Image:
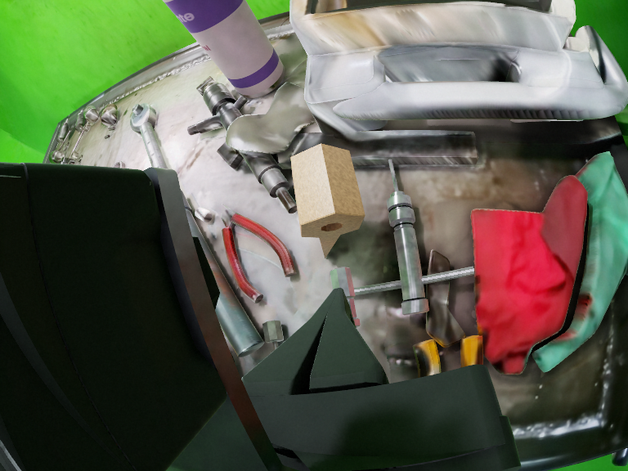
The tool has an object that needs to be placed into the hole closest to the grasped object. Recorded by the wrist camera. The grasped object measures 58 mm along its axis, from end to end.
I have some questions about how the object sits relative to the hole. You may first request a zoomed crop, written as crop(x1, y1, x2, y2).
crop(290, 190, 390, 290)
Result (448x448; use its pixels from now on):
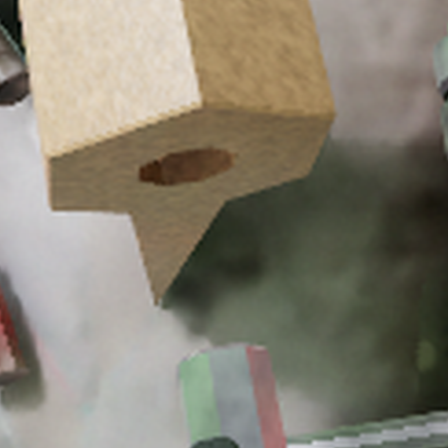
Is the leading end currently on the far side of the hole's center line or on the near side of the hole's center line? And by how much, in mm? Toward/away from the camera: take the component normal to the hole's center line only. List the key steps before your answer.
Leading end at (220, 356), hole at (187, 167)
Gap along the axis ≈ 24.5 mm
Pushed straight in, it lands at (188, 176)
Its miss has a component of 9.4 px to the far side
Scale that way ≈ 2.46 px/mm
Offset = 9.4 / 2.46 = 3.8 mm
Final answer: far side, 3.8 mm
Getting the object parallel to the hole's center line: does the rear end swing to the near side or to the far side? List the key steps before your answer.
If it were straight, the object would be seen about 79° from end-on
It's seen about 75° from end-on
Its rear end leans 79 - 75 = 4° to the near side, so its leading end points to the far side
Final answer: far side
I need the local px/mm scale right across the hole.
7.8
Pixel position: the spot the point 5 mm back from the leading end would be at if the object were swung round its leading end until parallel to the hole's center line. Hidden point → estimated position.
(227, 394)
